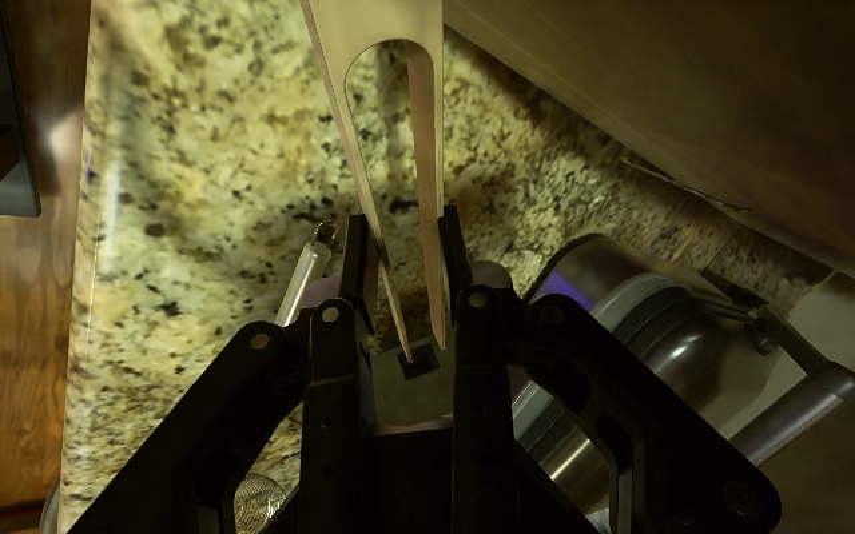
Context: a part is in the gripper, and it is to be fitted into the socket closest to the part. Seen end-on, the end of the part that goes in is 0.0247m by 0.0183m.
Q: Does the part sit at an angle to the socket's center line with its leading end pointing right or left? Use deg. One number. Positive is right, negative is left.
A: +5

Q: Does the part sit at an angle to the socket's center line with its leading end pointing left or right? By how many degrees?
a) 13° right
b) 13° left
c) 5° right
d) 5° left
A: c

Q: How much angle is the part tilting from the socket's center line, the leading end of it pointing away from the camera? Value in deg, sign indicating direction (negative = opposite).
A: -1

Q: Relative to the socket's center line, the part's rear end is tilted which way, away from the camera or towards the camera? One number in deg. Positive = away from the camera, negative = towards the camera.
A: +1

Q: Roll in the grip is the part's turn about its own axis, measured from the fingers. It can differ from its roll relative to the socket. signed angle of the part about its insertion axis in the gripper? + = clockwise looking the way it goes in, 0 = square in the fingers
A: -18°

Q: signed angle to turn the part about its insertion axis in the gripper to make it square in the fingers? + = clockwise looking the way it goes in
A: +18°

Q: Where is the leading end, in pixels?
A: (422, 346)

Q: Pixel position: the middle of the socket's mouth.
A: (418, 361)

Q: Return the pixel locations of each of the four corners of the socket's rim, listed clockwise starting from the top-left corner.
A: (396, 354), (430, 342), (440, 367), (406, 380)

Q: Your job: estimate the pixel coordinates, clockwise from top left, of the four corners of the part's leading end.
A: (400, 342), (435, 328), (445, 350), (409, 364)

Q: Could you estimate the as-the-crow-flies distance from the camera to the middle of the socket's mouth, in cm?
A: 28.6 cm

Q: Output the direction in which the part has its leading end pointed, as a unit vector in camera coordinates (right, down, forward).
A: [0.04, 0.52, 0.85]

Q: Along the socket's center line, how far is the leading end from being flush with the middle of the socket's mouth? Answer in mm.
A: Unclear at this size: probably 25 to 55 mm. A closer look would help.

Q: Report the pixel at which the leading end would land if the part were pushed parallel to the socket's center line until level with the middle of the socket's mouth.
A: (421, 361)

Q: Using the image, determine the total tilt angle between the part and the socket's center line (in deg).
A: 5
